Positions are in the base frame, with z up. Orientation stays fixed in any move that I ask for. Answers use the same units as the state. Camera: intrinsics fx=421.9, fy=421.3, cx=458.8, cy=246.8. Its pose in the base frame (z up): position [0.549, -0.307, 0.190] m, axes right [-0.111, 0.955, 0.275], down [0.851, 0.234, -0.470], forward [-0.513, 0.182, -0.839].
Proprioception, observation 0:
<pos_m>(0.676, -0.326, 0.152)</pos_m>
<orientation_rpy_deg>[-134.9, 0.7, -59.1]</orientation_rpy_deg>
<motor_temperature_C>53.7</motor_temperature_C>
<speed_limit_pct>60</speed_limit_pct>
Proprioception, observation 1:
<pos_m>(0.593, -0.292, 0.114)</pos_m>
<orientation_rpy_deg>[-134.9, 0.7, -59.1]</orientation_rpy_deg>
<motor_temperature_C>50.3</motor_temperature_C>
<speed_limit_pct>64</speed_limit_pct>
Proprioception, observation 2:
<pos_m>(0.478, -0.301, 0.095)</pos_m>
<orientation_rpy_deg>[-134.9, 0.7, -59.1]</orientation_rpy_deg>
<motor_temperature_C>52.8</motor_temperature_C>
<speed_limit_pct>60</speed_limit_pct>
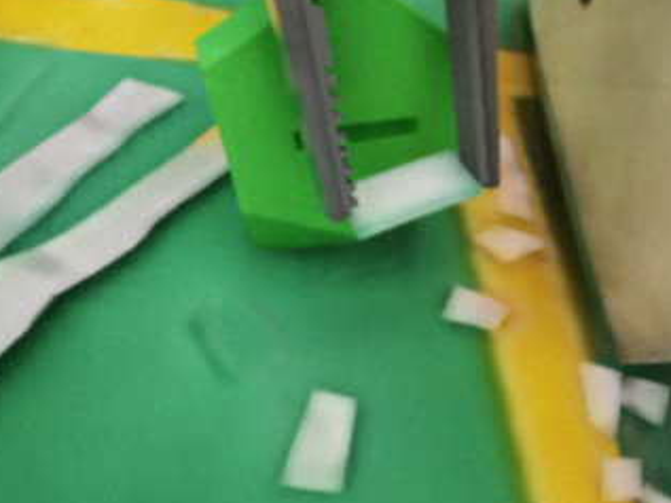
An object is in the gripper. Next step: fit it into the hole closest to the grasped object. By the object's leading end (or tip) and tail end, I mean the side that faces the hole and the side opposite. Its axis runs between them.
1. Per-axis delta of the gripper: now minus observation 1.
(-0.115, -0.009, -0.019)
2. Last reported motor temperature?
52.8 C
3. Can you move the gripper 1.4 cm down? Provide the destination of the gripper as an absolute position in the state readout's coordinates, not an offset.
(0.478, -0.301, 0.081)
